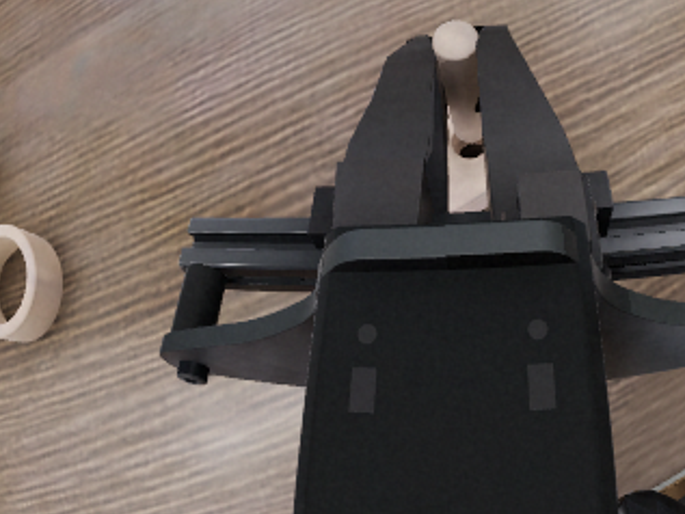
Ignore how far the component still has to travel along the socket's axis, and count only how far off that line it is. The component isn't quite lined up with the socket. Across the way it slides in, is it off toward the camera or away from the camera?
away
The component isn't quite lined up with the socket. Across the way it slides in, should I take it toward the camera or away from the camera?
toward
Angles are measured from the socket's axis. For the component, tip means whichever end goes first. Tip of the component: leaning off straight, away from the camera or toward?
Away
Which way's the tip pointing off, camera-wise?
Away from the camera.
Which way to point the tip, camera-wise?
Toward the camera.
